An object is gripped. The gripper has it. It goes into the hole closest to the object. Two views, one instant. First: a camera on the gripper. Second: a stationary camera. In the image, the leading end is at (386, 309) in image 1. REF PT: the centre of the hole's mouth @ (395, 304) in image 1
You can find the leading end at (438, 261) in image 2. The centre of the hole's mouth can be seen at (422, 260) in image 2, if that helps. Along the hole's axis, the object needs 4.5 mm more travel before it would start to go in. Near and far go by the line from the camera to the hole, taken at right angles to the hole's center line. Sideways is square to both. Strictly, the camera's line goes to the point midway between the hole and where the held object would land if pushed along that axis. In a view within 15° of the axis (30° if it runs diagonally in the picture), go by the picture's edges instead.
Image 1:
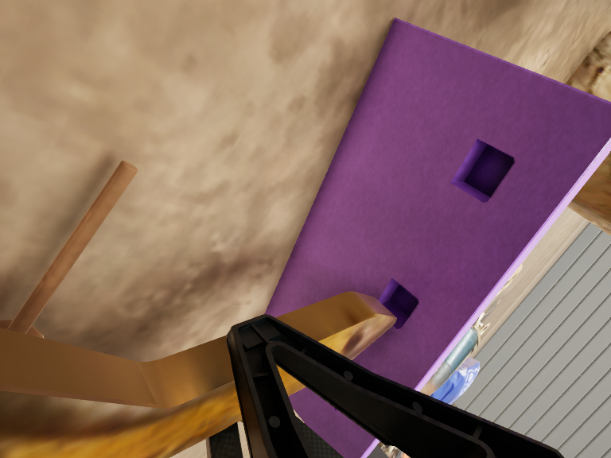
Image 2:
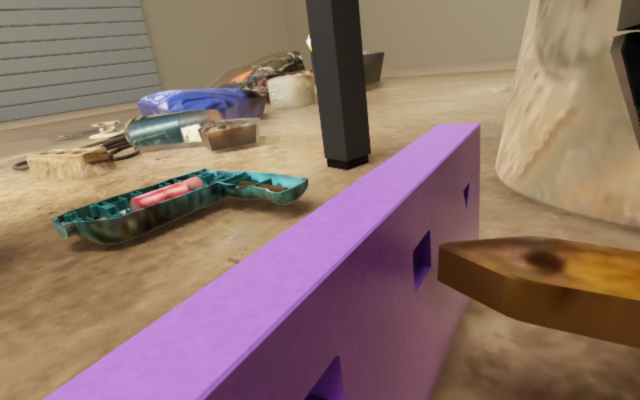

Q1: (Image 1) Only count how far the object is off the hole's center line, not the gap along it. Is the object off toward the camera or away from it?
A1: away
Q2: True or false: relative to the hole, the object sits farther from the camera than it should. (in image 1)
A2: True
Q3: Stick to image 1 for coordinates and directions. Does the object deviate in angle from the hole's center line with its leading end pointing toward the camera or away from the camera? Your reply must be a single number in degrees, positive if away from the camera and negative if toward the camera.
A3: -5.1
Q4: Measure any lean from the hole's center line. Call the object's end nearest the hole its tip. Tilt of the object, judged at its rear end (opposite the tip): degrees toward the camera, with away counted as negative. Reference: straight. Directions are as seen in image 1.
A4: -5.1°
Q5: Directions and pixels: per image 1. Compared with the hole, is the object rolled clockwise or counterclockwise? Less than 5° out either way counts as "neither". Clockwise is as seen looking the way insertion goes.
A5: neither
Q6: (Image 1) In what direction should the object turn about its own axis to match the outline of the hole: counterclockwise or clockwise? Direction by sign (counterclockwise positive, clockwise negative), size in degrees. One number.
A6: -1.3
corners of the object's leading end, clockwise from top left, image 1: (376, 296), (399, 317), (396, 323), (373, 302)
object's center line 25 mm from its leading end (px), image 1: (348, 326)
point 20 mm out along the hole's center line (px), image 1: (371, 317)
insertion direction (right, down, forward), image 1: [0.67, -0.12, 0.74]
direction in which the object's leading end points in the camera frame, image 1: [0.73, -0.13, 0.67]
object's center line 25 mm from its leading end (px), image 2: (520, 275)
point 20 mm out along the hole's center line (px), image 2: (485, 269)
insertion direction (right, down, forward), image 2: [-0.85, -0.07, 0.52]
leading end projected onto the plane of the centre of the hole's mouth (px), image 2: (424, 259)
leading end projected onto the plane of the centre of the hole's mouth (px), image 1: (391, 307)
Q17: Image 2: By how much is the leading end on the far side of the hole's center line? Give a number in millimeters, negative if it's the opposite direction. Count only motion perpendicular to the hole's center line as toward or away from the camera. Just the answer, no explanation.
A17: +3
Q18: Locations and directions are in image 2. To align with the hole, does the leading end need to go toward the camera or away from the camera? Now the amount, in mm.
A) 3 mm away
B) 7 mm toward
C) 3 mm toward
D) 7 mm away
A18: C
